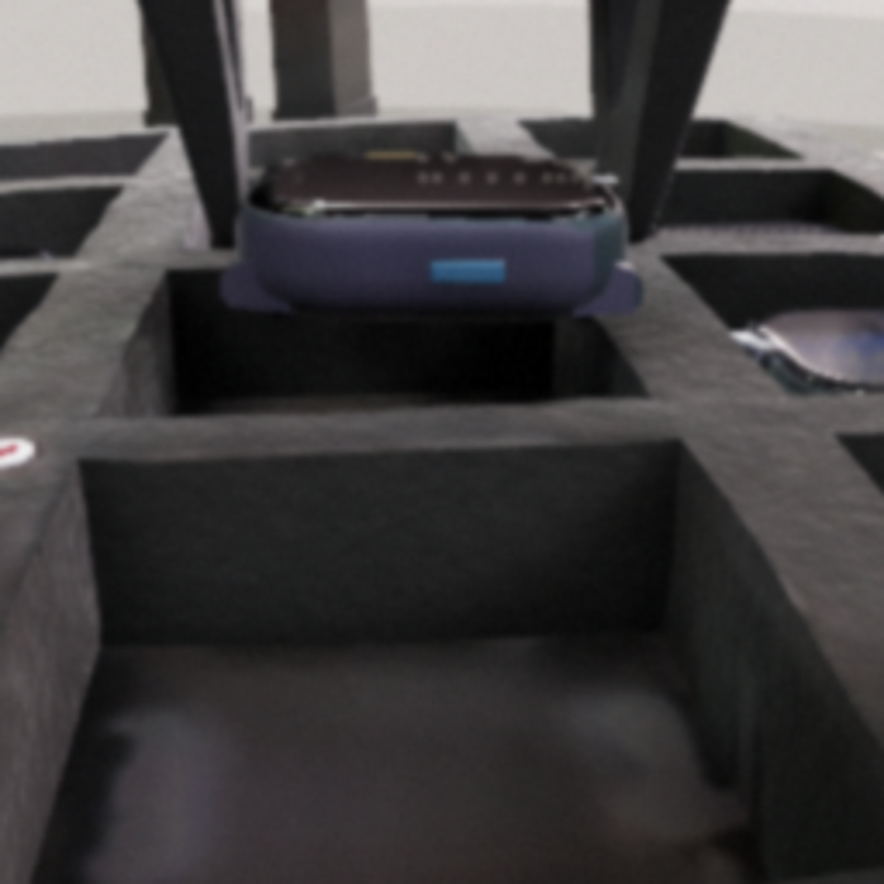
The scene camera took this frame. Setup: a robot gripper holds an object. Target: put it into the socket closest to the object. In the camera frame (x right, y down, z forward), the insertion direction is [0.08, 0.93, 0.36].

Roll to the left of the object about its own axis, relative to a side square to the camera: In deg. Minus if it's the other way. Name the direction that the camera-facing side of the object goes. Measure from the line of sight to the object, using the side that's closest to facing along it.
-1.0

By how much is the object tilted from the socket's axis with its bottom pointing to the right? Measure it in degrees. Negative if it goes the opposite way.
-1.3
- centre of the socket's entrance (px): (367, 323)
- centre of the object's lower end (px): (430, 290)
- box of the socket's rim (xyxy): [89, 256, 658, 420]
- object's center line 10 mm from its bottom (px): (430, 211)
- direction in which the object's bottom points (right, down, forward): [0.06, 0.93, 0.37]
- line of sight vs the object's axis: 73.4°
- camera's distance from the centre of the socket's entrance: 15.0 cm
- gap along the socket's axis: 3.6 mm
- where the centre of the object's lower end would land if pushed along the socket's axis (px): (430, 318)
